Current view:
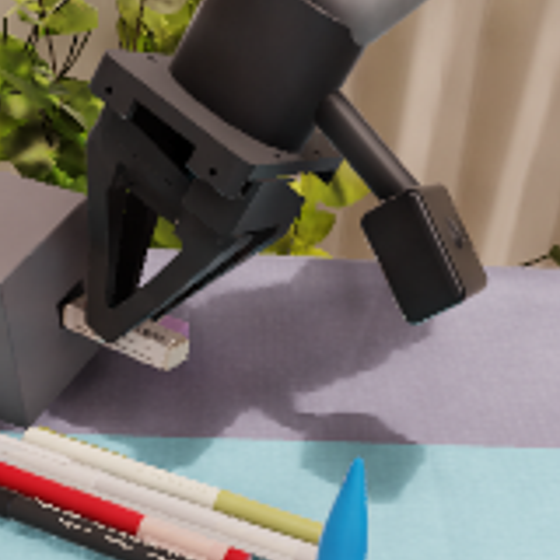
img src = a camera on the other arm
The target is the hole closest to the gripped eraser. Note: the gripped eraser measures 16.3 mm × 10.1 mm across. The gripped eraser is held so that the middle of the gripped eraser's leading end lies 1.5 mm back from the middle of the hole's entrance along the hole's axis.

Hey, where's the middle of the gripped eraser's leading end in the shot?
(73, 308)
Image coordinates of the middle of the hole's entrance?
(71, 304)
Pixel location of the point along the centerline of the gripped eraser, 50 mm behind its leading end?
(177, 354)
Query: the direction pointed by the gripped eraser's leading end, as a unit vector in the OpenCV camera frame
[-0.86, -0.42, 0.29]
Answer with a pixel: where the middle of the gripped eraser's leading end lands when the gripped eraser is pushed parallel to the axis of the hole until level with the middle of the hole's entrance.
(70, 307)
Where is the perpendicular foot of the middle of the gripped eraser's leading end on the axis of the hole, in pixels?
(74, 305)
